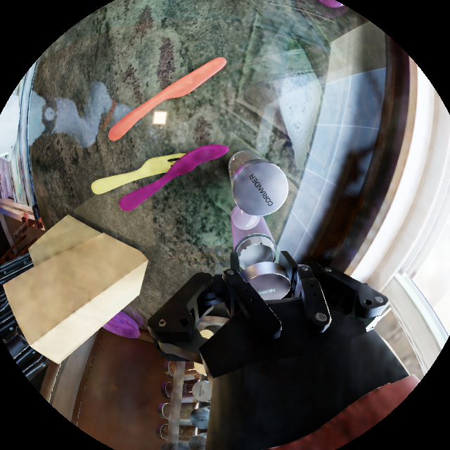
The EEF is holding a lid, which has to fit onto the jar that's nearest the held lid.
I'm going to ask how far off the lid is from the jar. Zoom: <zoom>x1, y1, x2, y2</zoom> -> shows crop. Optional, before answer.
<zoom>210, 220, 310, 320</zoom>
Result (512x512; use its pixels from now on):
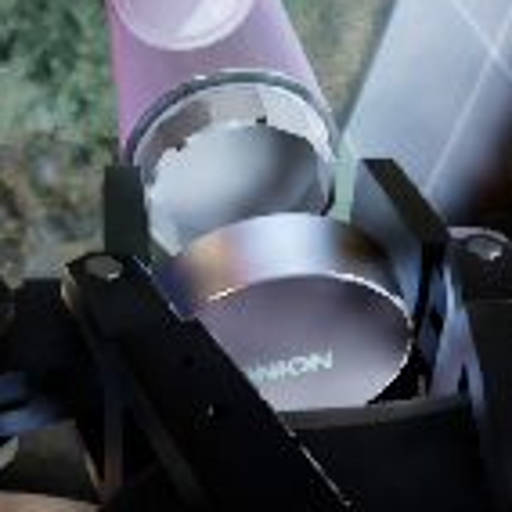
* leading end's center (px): [268, 307]
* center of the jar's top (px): [240, 198]
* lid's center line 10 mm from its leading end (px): [278, 354]
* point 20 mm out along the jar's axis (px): [259, 275]
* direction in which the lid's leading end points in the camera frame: [0.00, -0.51, 0.86]
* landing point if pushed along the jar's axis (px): [243, 206]
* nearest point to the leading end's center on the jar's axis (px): [265, 300]
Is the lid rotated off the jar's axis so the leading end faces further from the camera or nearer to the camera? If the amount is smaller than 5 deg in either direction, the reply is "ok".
ok
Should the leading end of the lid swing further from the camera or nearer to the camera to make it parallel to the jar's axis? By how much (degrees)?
0 deg
